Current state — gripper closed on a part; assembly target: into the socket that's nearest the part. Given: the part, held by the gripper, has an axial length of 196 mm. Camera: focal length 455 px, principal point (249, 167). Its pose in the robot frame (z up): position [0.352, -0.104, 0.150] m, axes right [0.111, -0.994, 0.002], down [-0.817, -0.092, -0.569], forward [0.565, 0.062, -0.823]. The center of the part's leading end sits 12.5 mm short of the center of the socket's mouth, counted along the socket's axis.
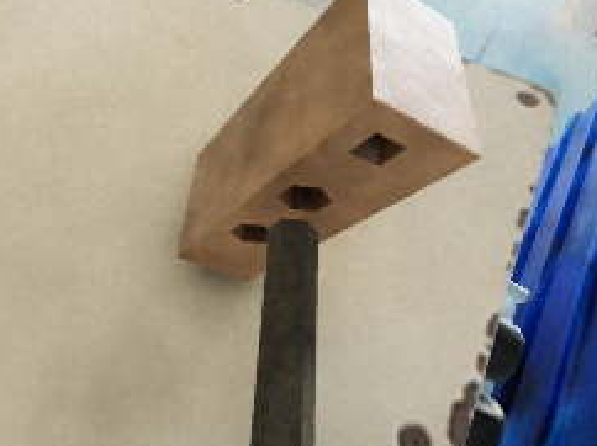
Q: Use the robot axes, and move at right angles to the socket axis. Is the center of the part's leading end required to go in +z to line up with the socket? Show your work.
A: Move right ≈ 2.0 mm, along [0.00, -1.00, 0.07]
Move away from the camera ≈ 8.2 mm, along [0.00, -0.07, -1.00]
z: 2.0 × 0.07 + 8.2 × -1.0 = -8.1 mm
=> no

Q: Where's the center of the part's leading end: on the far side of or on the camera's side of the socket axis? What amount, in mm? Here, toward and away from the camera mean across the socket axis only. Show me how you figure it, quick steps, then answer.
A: Leading end at (293, 230), socket at (304, 199)
Gap along the axis ≈ 12.5 mm
Pushed straight in, it lands at (296, 179)
Its miss has a component of 19.1 px towards the camera
Scale that way ≈ 2.33 px/mm
Offset = 19.1 / 2.33 = 8.2 mm
=> camera's side, 8.2 mm

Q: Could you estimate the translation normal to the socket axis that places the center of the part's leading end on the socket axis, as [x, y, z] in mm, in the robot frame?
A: [0.0, -2.6, -8.0]

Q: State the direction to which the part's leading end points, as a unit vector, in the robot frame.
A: [1.00, 0.01, -0.01]

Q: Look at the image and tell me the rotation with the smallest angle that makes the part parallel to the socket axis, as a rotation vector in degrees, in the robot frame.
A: [0, -1, 0]

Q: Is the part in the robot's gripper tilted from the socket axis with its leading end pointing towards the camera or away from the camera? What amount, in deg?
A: away, 1°

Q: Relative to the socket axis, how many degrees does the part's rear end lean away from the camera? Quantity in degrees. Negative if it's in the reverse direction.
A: -1

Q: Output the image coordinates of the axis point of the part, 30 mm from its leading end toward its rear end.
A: (285, 388)

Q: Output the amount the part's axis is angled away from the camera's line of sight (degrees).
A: 62°

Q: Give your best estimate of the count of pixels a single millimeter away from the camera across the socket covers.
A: 2.2
